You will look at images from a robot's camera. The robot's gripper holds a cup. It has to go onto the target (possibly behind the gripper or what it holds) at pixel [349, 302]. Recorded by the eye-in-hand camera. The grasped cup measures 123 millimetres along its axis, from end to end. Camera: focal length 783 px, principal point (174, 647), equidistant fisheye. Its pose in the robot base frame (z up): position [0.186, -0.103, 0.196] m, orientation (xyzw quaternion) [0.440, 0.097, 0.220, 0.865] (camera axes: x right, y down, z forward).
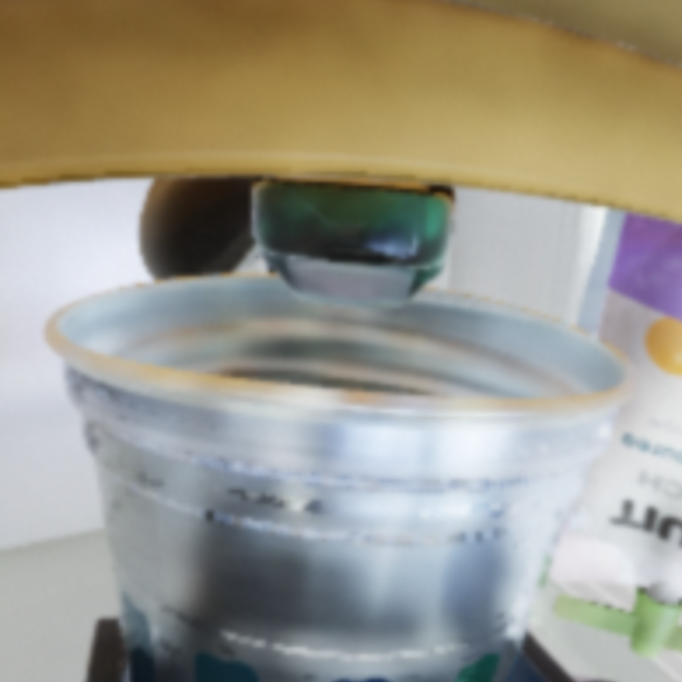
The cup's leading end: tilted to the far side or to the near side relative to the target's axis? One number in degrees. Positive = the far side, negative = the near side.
1
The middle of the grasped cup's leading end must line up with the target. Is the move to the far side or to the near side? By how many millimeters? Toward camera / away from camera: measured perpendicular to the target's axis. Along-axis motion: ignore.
Can't tell exactly from this view: probably between 5.0 mm to the near side and 8.0 mm to the far side. A closer look or another angle would help.
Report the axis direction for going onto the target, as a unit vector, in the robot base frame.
[0.00, 0.00, -1.00]
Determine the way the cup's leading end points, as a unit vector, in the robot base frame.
[0.02, -0.01, -1.00]
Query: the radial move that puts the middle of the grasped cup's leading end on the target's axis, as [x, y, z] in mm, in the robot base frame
[-0.7, 2.0, 0.0]
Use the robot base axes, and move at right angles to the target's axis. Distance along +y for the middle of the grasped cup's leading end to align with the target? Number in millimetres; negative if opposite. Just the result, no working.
2.0
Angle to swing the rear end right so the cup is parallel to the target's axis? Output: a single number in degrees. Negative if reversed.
1
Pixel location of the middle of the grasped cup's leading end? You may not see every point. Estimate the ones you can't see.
(344, 312)
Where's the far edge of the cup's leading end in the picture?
(346, 275)
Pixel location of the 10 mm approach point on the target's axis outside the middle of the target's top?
(346, 361)
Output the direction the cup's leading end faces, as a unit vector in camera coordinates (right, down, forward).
[-0.01, -0.82, -0.58]
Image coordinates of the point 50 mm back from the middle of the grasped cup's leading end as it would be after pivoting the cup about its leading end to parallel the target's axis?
(326, 574)
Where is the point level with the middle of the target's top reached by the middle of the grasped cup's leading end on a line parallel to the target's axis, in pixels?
(345, 300)
